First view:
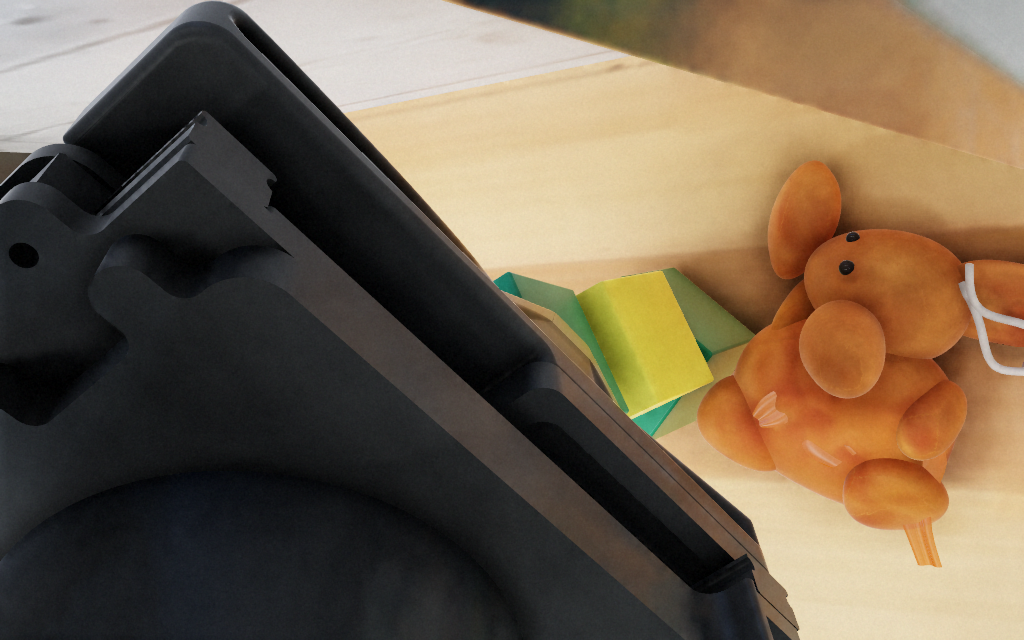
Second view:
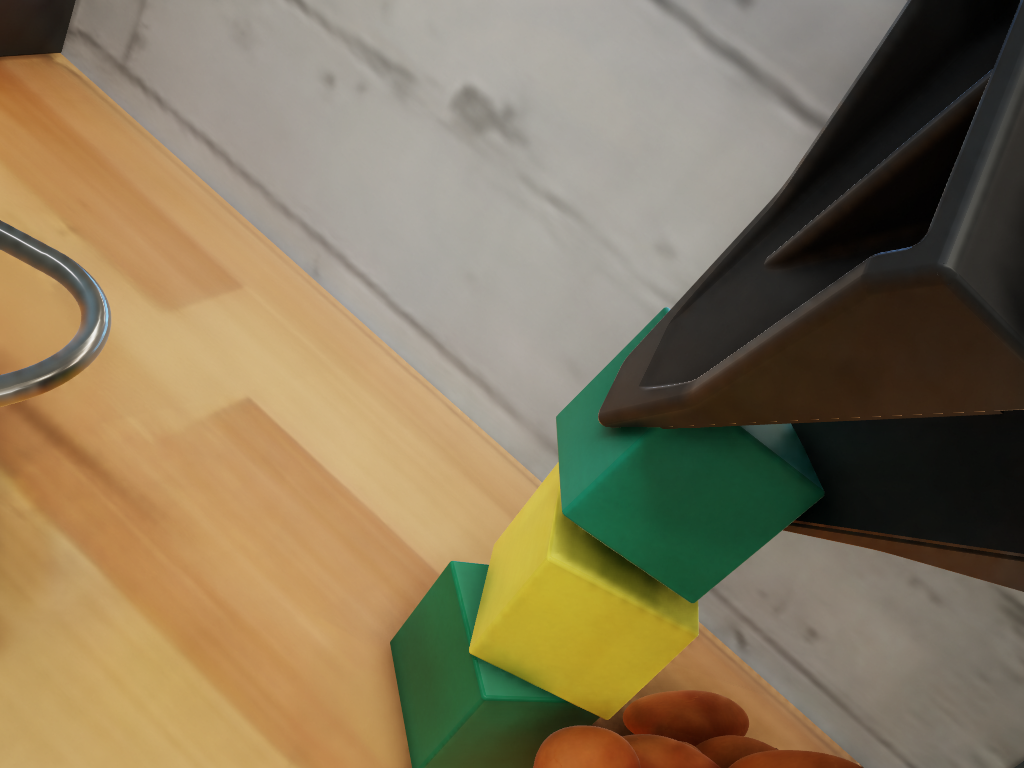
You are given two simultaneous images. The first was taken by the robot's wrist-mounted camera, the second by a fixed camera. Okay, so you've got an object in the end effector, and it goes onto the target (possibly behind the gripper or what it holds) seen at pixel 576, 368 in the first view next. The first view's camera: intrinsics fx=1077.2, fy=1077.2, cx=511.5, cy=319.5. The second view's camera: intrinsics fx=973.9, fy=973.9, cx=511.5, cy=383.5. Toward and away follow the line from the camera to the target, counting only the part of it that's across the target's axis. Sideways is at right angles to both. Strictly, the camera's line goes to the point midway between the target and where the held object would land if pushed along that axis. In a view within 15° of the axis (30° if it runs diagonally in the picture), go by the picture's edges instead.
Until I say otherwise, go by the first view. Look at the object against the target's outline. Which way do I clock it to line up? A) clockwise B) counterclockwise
A

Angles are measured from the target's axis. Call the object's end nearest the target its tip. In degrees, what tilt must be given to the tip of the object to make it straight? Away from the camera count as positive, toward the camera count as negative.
-9°

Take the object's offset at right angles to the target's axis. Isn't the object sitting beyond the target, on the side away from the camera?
Yes

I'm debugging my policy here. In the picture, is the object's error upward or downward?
Downward

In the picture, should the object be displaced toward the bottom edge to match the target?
No

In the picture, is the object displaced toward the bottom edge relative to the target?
Yes

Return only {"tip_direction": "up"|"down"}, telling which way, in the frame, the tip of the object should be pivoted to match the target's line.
{"tip_direction": "up"}

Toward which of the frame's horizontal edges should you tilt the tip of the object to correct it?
Toward the top edge

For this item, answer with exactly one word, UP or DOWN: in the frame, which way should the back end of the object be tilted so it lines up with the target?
DOWN
